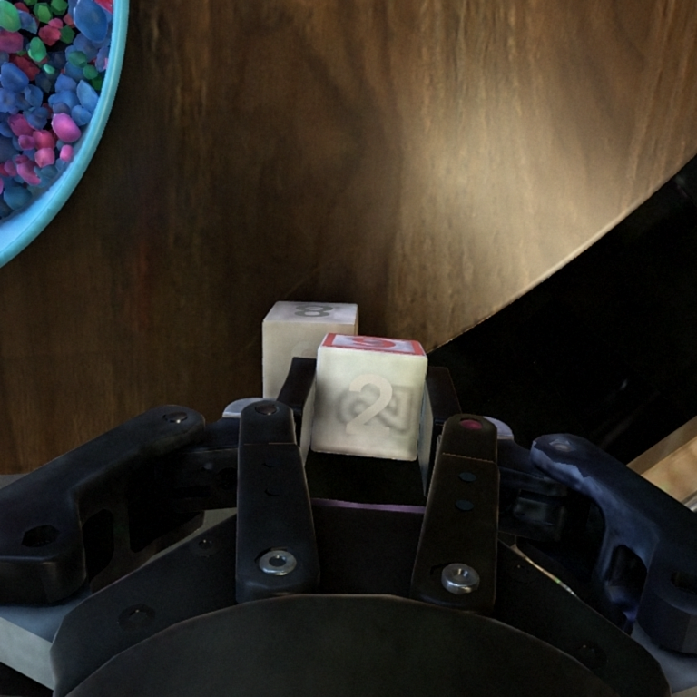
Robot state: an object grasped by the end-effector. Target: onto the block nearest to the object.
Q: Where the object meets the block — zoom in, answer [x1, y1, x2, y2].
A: [190, 140, 510, 460]
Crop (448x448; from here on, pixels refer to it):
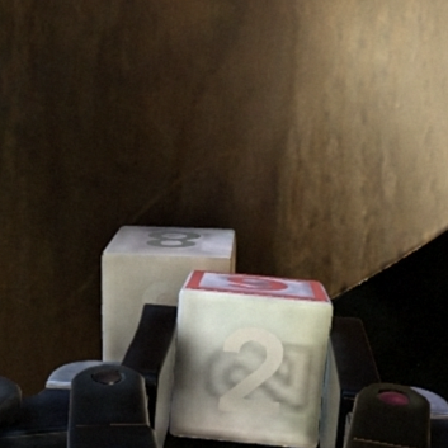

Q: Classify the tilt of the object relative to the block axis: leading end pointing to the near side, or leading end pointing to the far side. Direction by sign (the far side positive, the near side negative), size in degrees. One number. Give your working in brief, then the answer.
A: Leading end at (250, 340)
20 mm back along its center line: (249, 359)
If it were straight, that would be at (248, 372)
The difference has a component of 12.5 px to the near side
At about 4.61 px/mm, that's 12.5 / 4.61 = 2.7 mm
Its rear end leans asin(2.7 / 20) = 8° that way, so its leading end points to the far side
Answer: 8

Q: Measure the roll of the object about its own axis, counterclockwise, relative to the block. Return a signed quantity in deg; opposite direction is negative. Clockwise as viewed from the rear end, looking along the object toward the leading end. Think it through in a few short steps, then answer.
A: Across its leading end, its midline runs from (184, 334) to (316, 346)
Matched to the block, that would run from (184, 338) to (316, 342)
So it's rolled about 4° clockwise
Answer: -4

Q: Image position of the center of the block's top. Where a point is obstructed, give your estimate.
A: (165, 317)

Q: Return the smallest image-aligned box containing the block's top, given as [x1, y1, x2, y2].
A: [100, 252, 232, 380]

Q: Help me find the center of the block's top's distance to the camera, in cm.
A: 21.3 cm

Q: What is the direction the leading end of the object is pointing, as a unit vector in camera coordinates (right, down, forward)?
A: [0.04, -0.15, 0.99]

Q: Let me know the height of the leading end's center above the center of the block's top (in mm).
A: 4.0

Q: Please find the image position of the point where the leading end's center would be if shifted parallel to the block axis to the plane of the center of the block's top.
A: (250, 334)
